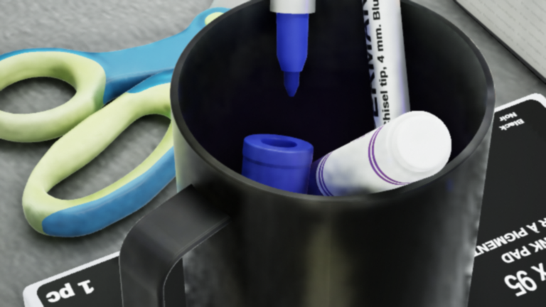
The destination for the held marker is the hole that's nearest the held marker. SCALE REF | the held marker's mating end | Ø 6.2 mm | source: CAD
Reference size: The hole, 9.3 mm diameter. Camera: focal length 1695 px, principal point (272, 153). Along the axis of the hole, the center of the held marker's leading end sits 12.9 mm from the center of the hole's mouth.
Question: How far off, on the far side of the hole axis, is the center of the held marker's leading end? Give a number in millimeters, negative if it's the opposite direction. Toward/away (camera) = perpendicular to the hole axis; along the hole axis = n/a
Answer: 1

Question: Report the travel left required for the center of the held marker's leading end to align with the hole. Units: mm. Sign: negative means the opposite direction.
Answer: 2

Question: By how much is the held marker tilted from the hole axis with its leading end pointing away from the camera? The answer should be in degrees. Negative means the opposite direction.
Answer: -2.6

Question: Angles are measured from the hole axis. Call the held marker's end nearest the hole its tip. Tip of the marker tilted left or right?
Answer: Right

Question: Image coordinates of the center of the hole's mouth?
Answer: (278, 142)

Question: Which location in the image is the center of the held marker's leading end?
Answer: (291, 96)

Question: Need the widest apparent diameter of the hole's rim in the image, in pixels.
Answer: 35 px

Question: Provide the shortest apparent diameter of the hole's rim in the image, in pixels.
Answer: 8 px

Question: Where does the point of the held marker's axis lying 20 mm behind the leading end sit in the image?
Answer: (292, 22)

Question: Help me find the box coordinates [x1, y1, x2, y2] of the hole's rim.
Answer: [261, 138, 296, 147]

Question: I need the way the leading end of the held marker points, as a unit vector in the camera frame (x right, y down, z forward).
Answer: [-0.02, 0.98, 0.19]

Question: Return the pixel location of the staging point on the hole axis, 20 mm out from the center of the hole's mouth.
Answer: (287, 70)

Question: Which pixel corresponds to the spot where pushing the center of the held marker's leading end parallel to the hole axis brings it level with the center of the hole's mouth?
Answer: (285, 142)

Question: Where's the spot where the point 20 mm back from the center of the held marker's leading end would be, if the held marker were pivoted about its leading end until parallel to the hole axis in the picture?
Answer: (299, 23)
